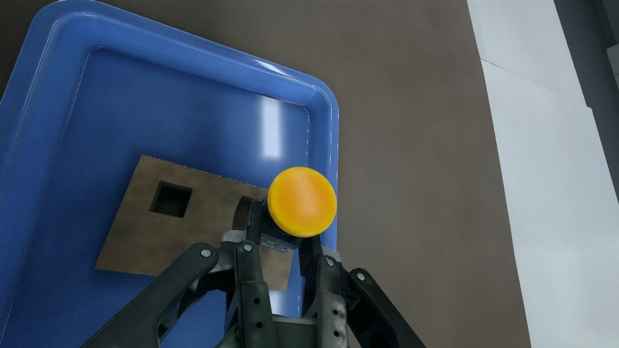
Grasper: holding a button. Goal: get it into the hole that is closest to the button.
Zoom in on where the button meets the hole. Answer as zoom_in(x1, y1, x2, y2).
zoom_in(190, 150, 370, 330)
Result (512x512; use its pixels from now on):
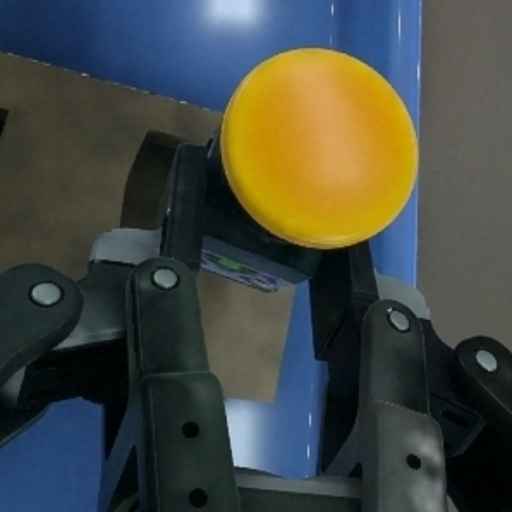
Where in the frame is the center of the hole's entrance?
[191, 196]
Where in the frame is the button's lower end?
[233, 224]
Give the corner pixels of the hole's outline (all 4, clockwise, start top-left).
[141, 126], [263, 158], [240, 264], [110, 239]
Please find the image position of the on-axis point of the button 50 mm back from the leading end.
[285, 177]
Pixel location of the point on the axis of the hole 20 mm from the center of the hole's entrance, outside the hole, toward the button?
[209, 193]
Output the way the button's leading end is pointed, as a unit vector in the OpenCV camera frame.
[-0.35, 0.39, 0.85]
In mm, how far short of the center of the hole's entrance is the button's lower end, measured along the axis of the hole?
Can't tell exactly when looking along the axis: about 7 to 31 mm. A look from the side would help.
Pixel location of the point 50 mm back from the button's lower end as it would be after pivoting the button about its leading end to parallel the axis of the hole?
[306, 223]
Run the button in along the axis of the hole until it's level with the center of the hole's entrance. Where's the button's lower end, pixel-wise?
[207, 225]
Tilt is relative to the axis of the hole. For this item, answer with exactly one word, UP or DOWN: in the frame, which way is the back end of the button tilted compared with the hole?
UP
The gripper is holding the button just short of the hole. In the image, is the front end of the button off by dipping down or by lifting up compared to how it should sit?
down
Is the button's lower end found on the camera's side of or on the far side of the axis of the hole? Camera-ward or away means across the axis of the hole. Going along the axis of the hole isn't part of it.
far side
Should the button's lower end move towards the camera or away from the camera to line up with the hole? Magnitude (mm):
towards, 4 mm
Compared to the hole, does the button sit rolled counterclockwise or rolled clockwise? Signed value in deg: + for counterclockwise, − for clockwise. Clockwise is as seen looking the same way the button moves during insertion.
-10
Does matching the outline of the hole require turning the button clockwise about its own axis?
no
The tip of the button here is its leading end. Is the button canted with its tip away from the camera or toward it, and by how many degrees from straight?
Tip away from the camera, 4°
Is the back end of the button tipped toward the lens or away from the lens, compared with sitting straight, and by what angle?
Toward the lens, 4°
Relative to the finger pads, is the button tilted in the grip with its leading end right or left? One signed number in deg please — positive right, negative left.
+1
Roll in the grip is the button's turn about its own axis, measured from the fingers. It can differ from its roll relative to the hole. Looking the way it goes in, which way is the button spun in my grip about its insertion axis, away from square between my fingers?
Clockwise
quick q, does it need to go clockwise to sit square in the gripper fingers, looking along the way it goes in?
no
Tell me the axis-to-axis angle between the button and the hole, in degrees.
12°
